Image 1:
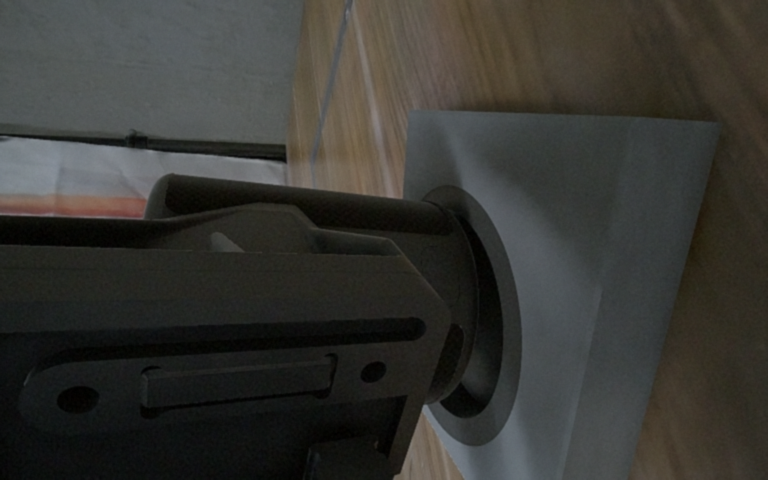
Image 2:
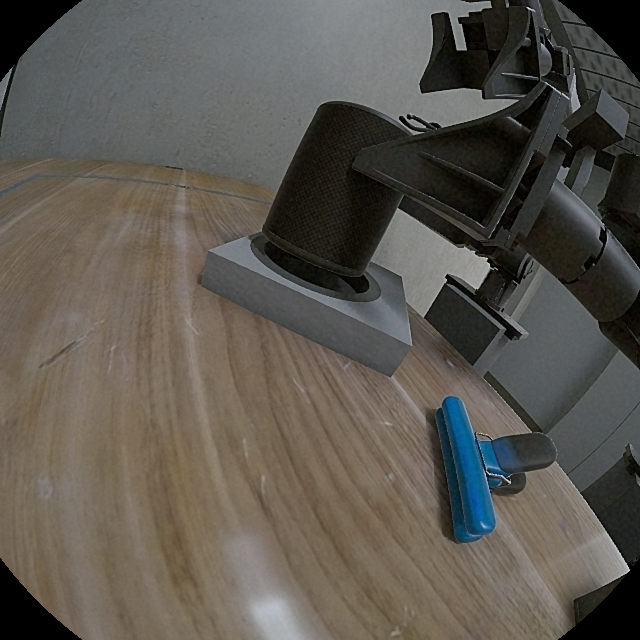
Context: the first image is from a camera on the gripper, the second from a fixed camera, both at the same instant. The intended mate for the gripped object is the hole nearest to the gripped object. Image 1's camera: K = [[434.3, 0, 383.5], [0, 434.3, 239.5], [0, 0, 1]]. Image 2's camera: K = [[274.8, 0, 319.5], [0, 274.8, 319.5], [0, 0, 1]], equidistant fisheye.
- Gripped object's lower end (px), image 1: (427, 299)
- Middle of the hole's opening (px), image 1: (444, 310)
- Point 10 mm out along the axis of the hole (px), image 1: (421, 312)
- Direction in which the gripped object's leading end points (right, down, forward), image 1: [0.93, 0.07, 0.37]
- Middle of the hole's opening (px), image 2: (318, 263)
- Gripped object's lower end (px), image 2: (312, 252)
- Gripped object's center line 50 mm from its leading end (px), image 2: (341, 190)
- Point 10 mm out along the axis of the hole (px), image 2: (323, 250)
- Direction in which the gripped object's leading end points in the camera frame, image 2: [-0.41, 0.83, 0.38]
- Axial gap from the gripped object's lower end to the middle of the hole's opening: 4.8 mm
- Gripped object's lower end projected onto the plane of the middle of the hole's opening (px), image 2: (310, 258)
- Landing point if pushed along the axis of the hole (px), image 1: (437, 298)

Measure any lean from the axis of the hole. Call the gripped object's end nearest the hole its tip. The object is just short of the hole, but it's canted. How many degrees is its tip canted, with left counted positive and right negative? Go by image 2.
+2.4°

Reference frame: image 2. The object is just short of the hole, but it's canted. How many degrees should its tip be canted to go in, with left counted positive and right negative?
-2.4°

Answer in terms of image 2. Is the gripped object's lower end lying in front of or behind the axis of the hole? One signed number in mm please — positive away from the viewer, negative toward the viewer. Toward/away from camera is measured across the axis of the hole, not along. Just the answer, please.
+3.0

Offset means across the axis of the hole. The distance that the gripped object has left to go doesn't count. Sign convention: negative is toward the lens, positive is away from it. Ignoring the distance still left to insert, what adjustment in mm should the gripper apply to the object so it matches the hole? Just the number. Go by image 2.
-3.0

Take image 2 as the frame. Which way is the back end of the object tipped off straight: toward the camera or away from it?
The back end is tipped away from the camera.

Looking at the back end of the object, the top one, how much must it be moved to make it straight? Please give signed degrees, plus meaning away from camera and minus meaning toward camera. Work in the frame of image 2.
-6.3°

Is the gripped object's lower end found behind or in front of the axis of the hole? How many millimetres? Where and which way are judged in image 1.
Behind, 5.5 mm
